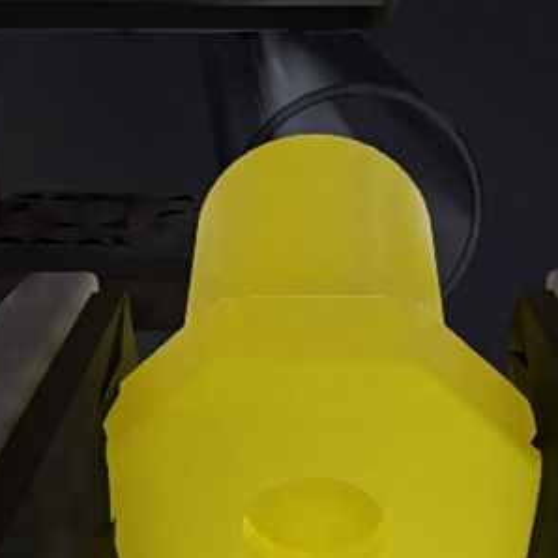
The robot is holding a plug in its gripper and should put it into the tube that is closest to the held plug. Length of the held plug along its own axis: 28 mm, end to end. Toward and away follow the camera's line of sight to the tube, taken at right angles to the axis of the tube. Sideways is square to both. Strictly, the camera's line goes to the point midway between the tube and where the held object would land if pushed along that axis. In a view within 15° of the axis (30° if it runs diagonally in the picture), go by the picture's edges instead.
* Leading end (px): (314, 237)
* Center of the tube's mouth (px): (356, 219)
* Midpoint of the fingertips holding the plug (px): (322, 470)
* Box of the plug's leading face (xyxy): [198, 131, 430, 331]
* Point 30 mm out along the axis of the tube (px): (434, 369)
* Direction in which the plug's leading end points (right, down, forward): [0.01, -0.70, 0.71]
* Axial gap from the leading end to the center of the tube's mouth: 4.3 mm
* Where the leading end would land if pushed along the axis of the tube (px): (308, 221)

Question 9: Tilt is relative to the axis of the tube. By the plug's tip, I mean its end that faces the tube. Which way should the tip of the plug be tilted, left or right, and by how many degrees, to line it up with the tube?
Left, 12 degrees

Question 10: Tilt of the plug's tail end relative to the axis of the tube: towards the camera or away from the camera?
Away
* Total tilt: 18 degrees
